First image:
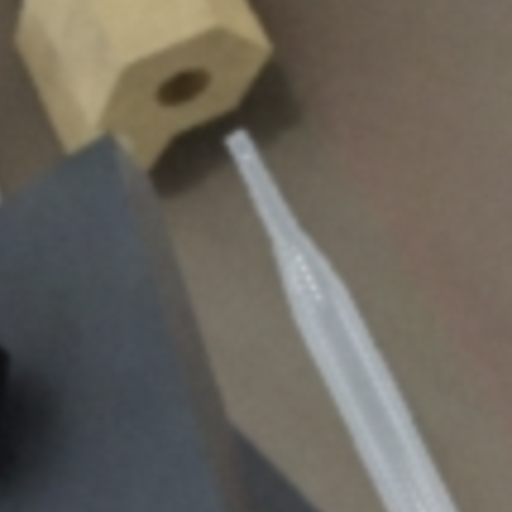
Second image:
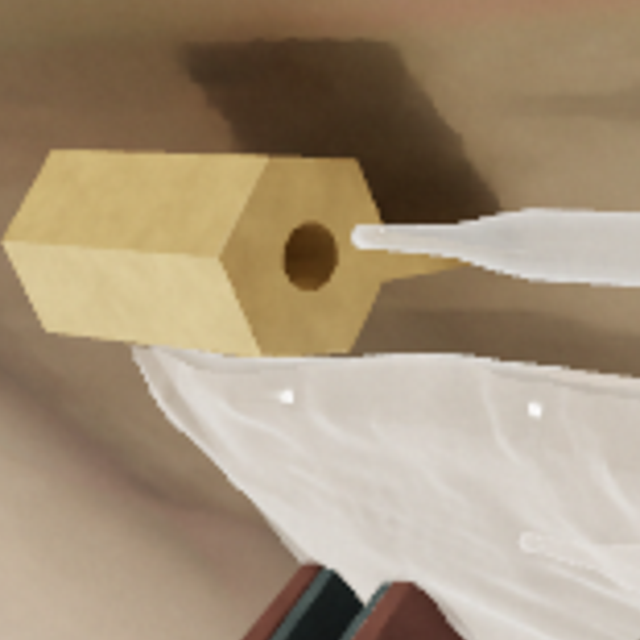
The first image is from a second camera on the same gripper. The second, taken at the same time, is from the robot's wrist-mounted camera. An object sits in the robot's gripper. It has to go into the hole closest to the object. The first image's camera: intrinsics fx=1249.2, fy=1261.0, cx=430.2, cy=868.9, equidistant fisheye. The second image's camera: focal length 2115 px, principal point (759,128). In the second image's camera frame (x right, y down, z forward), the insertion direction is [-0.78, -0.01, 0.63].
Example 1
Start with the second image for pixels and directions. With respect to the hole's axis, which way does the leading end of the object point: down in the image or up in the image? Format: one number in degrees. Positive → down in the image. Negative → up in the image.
1
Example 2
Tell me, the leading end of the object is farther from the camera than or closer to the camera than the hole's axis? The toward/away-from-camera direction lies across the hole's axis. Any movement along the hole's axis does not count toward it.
closer
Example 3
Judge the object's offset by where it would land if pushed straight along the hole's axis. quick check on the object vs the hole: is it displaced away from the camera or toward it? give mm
toward the camera, 2 mm
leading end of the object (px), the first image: (236,137)
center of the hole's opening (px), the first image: (182,87)
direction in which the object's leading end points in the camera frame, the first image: [-0.43, -0.90, -0.11]
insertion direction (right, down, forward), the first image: [-0.43, -0.90, -0.09]
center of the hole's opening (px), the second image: (310,256)
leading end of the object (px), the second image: (361,236)
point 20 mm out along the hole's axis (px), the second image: (433,265)
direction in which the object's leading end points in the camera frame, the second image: [-0.79, 0.00, 0.62]
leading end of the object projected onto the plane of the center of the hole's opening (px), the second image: (300,232)
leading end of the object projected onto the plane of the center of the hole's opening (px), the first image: (205,78)
